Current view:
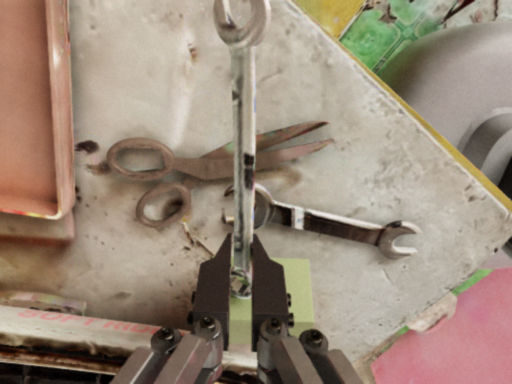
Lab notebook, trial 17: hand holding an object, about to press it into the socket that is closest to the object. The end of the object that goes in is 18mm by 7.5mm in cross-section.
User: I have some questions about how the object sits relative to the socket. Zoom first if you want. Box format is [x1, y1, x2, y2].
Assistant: [170, 170, 330, 330]
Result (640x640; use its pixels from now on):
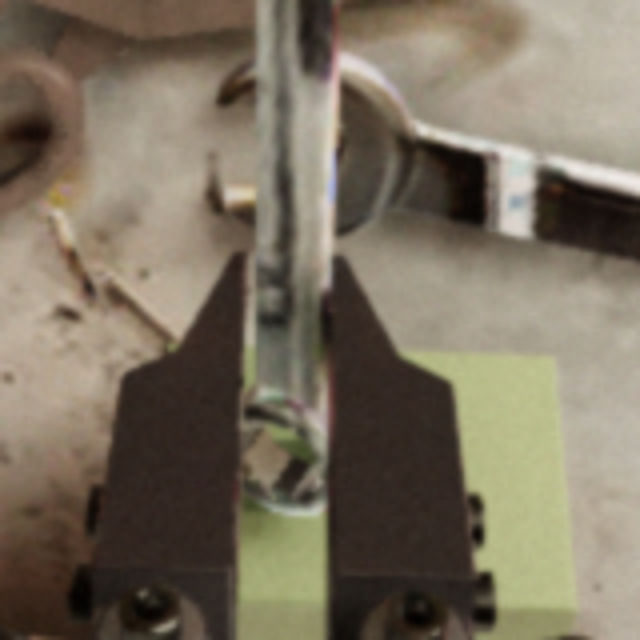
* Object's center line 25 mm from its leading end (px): (289, 345)
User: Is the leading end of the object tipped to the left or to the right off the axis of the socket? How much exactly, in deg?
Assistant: 0°
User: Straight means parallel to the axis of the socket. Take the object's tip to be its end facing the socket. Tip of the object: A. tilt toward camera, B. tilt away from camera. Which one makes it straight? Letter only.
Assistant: B
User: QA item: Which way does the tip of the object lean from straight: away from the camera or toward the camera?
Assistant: The tip leans 24° toward the camera.
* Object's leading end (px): (290, 496)
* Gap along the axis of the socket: 8.1 mm
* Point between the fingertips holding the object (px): (291, 270)
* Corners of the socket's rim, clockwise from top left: (223, 437), (370, 441), (370, 514), (216, 510)
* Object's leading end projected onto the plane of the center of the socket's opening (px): (290, 520)
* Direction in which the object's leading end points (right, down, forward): [-0.01, 0.90, 0.43]
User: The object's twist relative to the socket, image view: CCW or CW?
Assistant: CW
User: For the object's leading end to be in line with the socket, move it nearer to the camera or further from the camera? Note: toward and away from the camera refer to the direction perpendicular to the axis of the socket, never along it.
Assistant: Further
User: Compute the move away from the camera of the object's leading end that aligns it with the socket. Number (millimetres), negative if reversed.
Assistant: 6.7
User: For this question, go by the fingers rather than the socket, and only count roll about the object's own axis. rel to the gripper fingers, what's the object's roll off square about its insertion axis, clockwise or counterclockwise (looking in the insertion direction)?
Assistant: clockwise
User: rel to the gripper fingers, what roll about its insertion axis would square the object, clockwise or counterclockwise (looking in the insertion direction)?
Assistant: counterclockwise
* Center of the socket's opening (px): (295, 475)
